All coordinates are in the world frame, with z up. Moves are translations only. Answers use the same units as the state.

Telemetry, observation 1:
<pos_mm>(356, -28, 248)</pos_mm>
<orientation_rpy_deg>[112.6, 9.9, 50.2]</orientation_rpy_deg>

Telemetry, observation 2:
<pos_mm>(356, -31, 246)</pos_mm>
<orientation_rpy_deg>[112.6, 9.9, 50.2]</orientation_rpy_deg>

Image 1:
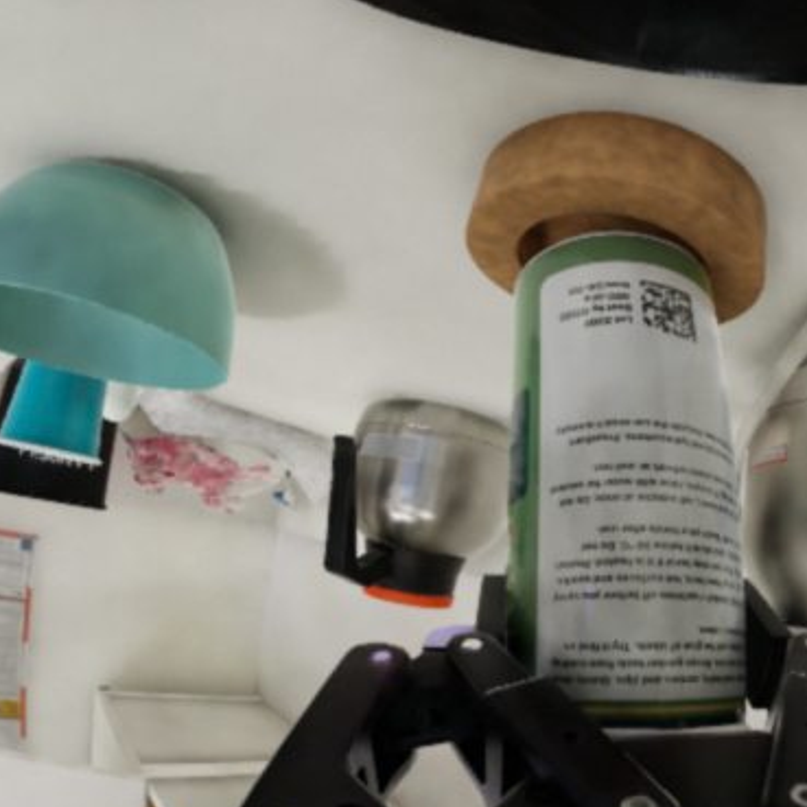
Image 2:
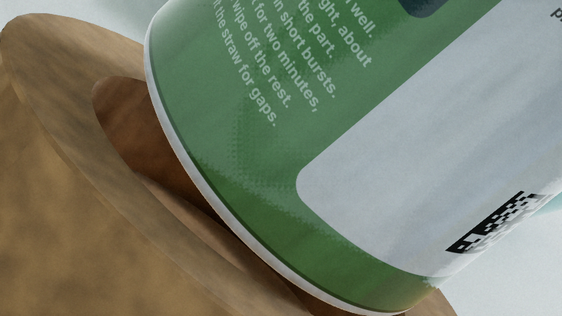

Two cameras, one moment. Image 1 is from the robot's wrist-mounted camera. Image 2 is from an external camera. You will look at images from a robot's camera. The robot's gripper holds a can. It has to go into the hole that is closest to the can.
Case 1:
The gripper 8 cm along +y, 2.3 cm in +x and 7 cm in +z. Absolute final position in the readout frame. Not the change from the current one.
(379, 49, 316)
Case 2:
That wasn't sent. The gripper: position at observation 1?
(356, -28, 248)
